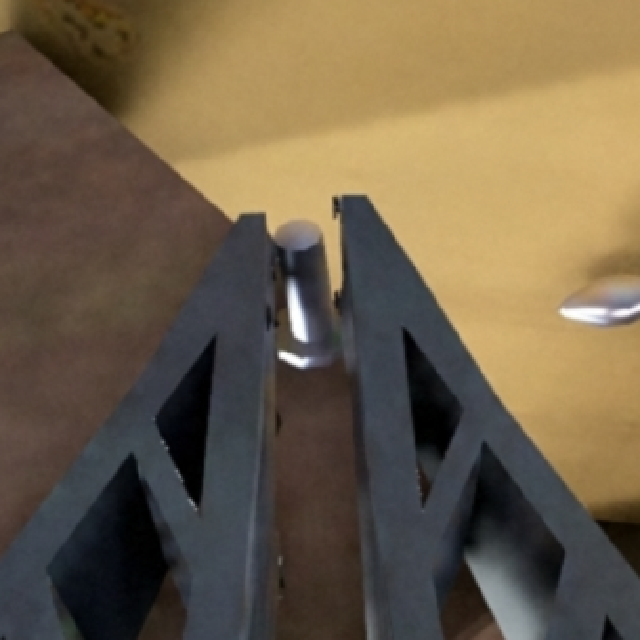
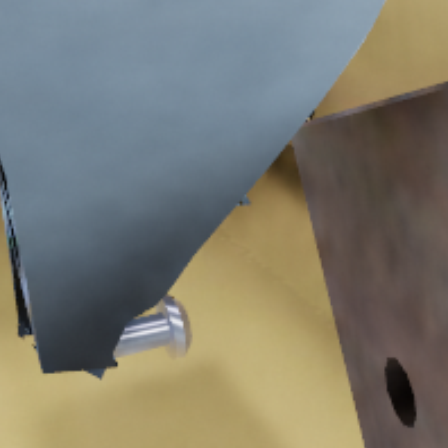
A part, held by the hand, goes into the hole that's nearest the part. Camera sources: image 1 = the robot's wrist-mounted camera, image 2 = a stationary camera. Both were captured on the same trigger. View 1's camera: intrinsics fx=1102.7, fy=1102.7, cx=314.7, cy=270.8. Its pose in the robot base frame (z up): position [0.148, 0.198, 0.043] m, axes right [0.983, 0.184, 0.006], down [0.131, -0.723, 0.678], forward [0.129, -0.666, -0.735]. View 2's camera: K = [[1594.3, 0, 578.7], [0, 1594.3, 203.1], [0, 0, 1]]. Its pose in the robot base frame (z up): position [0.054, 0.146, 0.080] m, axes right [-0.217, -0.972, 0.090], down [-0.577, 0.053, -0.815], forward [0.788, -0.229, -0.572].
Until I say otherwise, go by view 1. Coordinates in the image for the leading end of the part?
x=317, y=346

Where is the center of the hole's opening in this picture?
x=241, y=426

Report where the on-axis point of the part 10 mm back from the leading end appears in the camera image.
x=296, y=226

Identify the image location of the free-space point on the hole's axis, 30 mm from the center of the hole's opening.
x=155, y=104

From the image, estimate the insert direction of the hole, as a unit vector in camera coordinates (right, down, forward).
[0.12, 0.73, 0.67]

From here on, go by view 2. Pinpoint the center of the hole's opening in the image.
x=400, y=392

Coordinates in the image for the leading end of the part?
x=187, y=322

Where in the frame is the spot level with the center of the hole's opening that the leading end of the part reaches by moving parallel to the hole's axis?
x=363, y=275

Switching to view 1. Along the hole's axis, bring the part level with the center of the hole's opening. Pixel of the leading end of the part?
x=343, y=493

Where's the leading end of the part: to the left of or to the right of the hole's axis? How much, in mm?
right, 6.3 mm

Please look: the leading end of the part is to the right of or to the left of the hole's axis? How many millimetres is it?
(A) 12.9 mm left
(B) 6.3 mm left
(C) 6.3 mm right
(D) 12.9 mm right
C

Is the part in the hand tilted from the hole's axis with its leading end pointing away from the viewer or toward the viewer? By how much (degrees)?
away, 1°

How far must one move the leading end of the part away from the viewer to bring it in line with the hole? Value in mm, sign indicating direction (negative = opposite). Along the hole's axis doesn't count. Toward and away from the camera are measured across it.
8.4

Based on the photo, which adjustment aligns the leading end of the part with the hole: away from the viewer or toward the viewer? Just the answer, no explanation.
away

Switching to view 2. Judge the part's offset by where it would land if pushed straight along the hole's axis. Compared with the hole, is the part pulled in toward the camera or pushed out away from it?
Pushed out

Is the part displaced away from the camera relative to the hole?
Yes

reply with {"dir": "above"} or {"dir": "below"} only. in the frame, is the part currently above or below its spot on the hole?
{"dir": "above"}

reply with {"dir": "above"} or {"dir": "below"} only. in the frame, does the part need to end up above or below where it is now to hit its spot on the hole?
{"dir": "below"}
